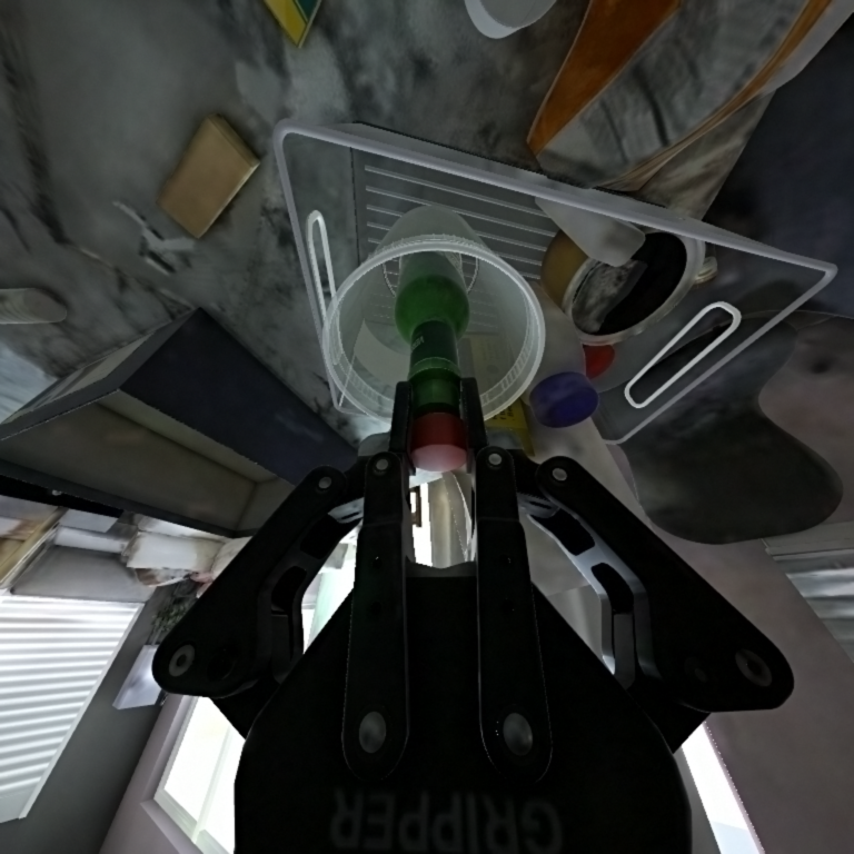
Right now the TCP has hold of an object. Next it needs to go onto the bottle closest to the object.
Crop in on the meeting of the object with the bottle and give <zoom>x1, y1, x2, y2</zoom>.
<zoom>390, 370, 510, 490</zoom>
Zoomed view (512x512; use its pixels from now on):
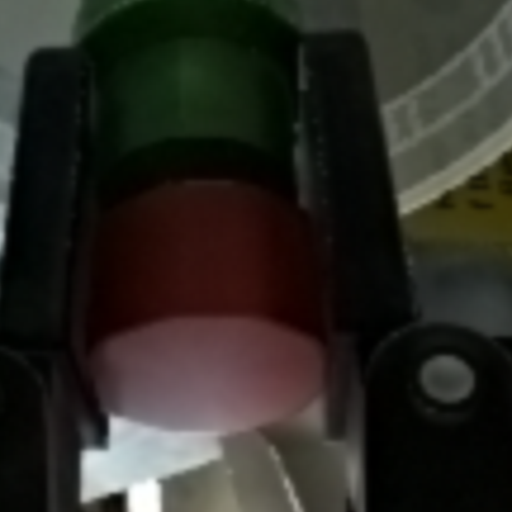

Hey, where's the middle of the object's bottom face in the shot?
(203, 252)

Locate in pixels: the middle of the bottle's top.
(195, 207)

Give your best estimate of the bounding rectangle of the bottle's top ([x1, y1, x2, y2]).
[93, 134, 298, 269]

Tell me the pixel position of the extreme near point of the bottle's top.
(192, 134)

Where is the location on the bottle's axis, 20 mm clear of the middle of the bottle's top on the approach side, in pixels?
(200, 382)

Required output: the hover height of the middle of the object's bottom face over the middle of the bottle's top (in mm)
2.8

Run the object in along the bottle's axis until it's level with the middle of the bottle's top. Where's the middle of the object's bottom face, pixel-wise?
(203, 230)

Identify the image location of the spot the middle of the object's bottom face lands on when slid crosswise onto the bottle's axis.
(196, 229)

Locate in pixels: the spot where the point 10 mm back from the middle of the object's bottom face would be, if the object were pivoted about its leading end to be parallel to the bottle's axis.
(206, 336)

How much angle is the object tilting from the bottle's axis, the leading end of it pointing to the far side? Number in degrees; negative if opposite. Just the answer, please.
-2

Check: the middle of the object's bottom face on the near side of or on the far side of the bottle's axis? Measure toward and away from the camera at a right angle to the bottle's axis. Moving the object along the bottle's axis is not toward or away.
far side

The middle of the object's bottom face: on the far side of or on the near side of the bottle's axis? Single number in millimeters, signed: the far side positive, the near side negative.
3.7
